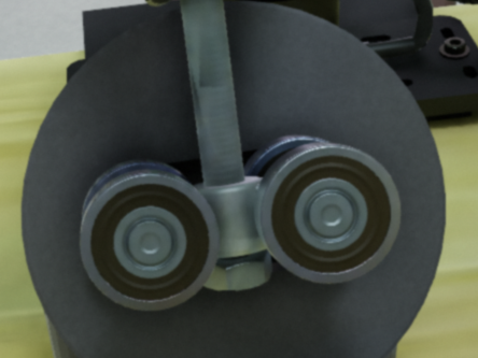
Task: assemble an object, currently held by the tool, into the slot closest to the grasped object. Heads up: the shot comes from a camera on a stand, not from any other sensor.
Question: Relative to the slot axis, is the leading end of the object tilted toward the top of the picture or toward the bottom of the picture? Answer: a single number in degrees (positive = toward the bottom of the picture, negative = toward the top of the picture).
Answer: -1
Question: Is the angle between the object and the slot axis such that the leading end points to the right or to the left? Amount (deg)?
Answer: Right, 1 degree
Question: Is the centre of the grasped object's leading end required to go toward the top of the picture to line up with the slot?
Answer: No
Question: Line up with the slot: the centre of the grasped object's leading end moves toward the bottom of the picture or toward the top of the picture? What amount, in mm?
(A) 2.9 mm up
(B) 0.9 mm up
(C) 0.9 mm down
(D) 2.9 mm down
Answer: D
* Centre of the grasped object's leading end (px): [218, 206]
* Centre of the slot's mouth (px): [234, 215]
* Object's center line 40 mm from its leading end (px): [237, 225]
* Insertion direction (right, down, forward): [-0.02, -0.09, 1.00]
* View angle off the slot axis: 11 degrees
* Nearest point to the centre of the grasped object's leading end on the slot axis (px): [235, 216]
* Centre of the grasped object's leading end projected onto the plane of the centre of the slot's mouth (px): [218, 205]
